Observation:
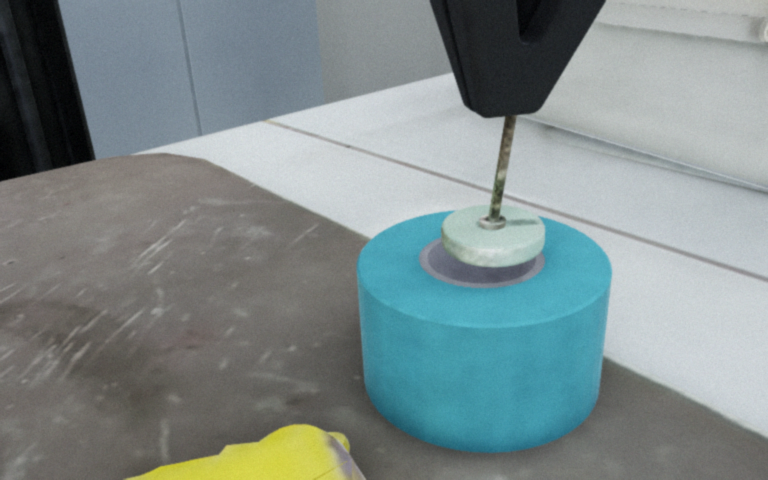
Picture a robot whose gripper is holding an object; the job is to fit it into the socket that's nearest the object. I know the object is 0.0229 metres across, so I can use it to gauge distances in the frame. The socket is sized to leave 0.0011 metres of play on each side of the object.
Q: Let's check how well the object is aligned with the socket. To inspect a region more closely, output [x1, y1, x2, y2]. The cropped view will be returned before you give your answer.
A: [330, 80, 580, 330]
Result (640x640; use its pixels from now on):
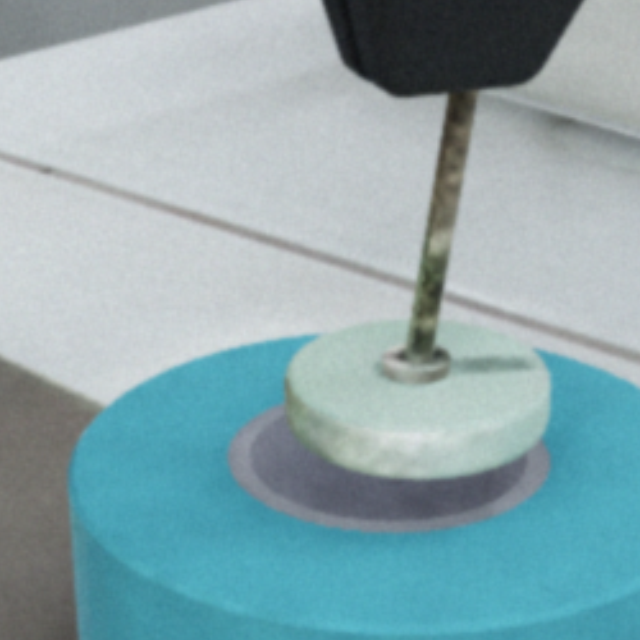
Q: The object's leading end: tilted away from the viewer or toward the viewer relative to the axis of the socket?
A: Away
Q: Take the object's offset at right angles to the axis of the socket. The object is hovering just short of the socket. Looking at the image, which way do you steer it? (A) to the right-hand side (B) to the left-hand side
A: B
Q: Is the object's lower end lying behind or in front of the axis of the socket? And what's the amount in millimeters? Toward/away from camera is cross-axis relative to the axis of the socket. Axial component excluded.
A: 3.6 mm in front
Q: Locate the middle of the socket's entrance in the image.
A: [387, 453]
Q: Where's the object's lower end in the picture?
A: [415, 418]
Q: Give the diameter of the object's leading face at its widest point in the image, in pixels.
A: 262
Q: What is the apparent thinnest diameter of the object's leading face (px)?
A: 121
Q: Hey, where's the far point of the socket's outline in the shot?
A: [389, 395]
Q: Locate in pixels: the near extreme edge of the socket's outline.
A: [384, 521]
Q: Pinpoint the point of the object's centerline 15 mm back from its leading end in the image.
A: [418, 261]
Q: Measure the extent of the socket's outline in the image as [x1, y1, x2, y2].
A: [250, 395, 527, 520]
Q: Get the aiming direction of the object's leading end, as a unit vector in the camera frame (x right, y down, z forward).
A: [0.06, 0.89, 0.46]
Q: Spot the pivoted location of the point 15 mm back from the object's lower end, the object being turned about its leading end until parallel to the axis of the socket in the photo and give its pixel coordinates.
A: [419, 259]
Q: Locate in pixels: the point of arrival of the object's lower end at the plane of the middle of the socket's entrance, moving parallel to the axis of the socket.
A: [414, 472]
